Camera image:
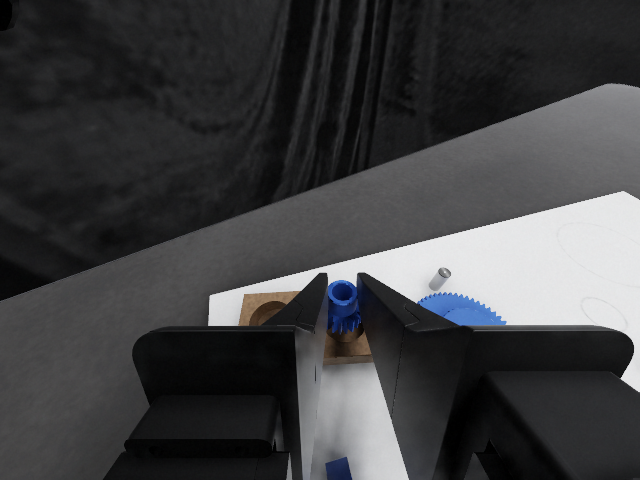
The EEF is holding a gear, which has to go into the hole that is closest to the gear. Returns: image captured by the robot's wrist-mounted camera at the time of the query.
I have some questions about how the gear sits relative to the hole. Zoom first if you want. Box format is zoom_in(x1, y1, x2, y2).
zoom_in(280, 280, 390, 390)
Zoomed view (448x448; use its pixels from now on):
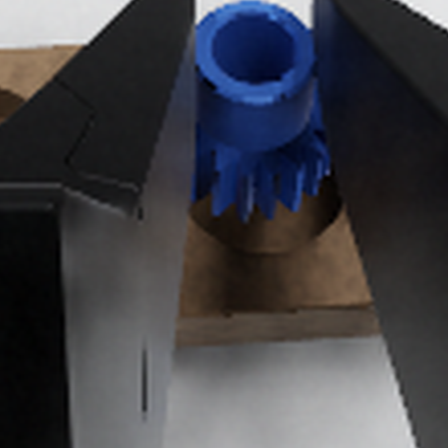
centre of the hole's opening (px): (260, 155)
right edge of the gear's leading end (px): (331, 155)
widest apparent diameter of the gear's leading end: 167 px
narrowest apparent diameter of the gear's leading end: 145 px
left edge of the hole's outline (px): (168, 140)
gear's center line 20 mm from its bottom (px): (253, 50)
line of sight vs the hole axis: 21 deg
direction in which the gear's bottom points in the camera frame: [0.02, 0.78, 0.62]
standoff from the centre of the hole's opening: 3 mm
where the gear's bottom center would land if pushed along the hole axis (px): (246, 151)
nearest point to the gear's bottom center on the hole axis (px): (261, 147)
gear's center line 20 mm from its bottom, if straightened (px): (253, 79)

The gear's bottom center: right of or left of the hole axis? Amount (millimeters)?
left, 2 mm

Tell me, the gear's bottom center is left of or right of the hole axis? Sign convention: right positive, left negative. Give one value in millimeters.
-2

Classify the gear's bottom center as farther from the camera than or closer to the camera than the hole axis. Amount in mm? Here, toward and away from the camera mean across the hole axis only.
0 mm

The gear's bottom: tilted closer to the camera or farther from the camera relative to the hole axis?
closer
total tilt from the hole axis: 12 deg
